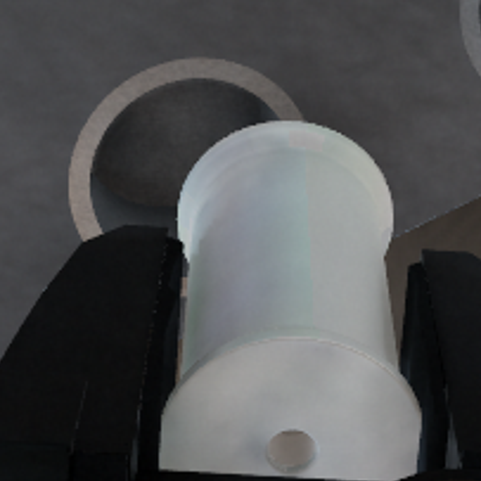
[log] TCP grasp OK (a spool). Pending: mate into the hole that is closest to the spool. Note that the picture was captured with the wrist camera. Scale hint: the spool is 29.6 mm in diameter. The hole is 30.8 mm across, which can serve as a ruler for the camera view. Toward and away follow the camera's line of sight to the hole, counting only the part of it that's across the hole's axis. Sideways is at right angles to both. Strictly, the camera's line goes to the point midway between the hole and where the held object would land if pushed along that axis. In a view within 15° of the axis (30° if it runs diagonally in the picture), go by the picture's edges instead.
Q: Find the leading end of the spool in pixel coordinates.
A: [285, 215]
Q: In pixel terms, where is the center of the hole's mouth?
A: [194, 178]
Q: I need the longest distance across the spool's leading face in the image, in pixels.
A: 214
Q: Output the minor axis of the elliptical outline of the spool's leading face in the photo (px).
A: 186
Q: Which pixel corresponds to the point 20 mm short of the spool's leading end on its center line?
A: [287, 300]
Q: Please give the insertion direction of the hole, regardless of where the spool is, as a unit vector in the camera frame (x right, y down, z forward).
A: [-0.21, -0.15, 0.96]
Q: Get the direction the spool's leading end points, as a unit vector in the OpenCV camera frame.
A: [-0.03, -0.32, 0.95]
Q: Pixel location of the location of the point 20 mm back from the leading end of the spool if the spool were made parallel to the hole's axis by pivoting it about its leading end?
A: [317, 275]
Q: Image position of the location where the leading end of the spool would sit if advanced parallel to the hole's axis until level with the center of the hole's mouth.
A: [260, 168]
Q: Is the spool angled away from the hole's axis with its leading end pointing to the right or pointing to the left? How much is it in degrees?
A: 14° right
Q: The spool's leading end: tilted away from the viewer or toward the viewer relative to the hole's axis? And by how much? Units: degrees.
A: 5° toward
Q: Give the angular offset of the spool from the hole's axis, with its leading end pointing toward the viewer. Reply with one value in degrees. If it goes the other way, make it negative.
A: +5
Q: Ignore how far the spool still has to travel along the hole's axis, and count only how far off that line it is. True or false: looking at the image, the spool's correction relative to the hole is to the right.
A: False
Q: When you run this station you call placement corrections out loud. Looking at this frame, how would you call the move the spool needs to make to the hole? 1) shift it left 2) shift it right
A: 1
